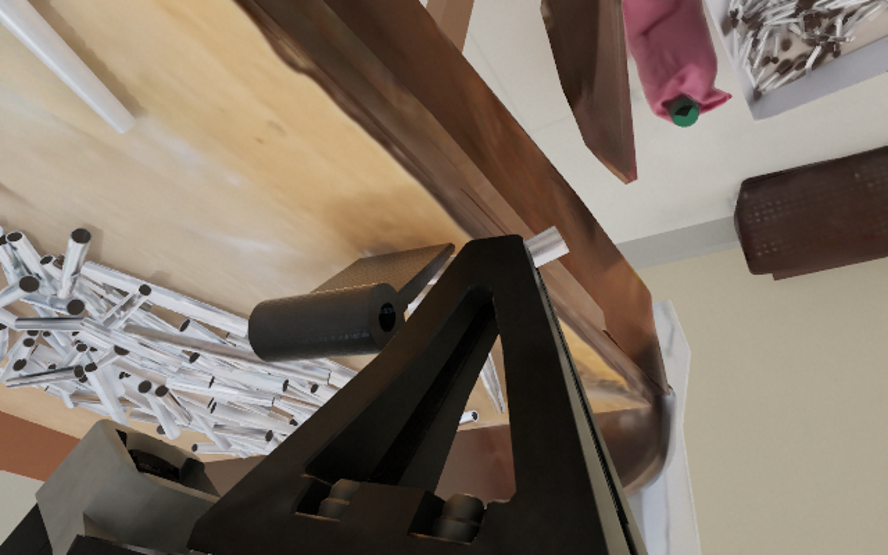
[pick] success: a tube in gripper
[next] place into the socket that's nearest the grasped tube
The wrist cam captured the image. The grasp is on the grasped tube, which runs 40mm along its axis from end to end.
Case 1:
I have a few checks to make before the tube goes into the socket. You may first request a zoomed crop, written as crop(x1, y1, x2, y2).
crop(330, 250, 470, 390)
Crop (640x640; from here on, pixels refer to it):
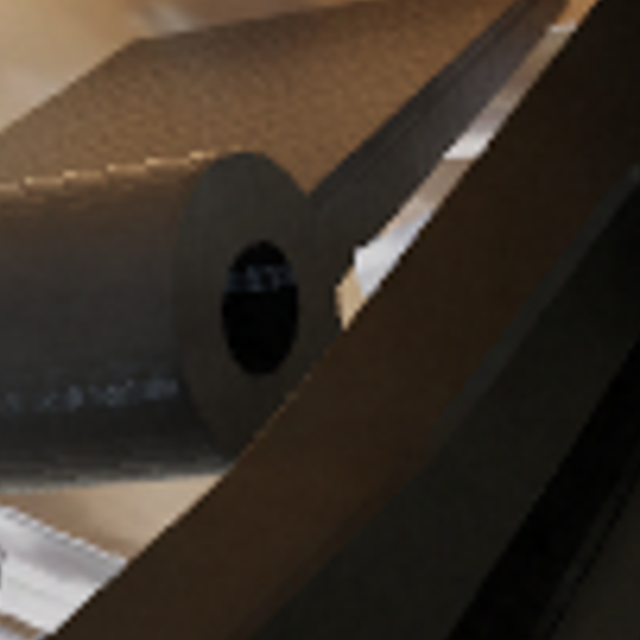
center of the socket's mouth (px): [261, 308]
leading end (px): [378, 293]
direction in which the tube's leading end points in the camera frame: [-0.87, 0.45, 0.19]
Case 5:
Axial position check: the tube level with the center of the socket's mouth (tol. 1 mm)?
no
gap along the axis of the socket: 7.7 mm
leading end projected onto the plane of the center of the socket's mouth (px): [256, 307]
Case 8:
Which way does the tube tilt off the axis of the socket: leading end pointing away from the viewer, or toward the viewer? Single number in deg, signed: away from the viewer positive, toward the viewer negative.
-11
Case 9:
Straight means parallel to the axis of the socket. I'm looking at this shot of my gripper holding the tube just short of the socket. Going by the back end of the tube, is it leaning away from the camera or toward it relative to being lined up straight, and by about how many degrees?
Away from the camera, 11°
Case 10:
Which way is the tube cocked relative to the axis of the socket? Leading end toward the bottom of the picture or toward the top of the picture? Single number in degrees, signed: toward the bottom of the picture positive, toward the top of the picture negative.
19
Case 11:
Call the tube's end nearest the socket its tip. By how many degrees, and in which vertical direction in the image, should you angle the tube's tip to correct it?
19° up
